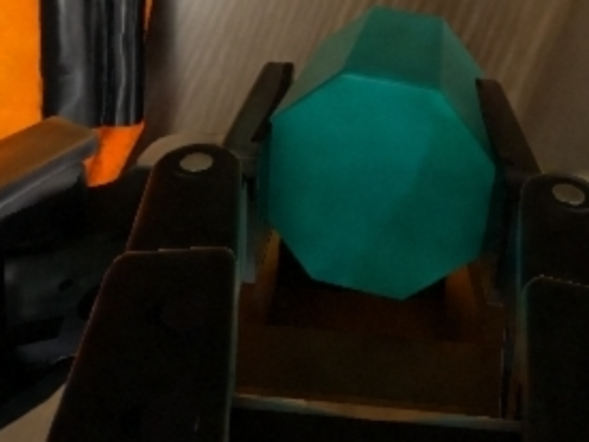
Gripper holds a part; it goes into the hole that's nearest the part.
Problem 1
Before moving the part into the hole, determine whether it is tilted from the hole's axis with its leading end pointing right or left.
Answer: Left

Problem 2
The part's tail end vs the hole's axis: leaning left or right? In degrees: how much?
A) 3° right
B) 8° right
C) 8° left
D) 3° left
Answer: A

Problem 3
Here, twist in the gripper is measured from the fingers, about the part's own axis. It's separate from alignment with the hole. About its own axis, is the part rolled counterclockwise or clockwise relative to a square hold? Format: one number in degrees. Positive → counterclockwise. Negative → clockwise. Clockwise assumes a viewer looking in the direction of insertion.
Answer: -6

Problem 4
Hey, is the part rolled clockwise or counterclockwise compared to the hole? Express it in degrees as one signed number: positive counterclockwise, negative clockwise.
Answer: -7

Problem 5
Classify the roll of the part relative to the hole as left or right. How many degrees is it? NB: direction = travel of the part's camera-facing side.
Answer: Left, 7°

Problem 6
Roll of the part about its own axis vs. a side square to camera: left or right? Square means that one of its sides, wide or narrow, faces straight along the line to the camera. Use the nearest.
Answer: Left

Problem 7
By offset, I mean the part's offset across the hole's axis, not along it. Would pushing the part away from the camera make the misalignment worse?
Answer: No

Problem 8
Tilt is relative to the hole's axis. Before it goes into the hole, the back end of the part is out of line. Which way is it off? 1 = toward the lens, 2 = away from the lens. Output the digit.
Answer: 1
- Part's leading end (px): (372, 217)
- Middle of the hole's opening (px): (366, 257)
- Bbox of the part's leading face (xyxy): [302, 156, 423, 304]
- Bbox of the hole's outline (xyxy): [243, 196, 487, 345]
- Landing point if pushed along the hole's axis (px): (367, 271)
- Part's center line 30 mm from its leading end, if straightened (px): (386, 68)
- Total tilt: 8°
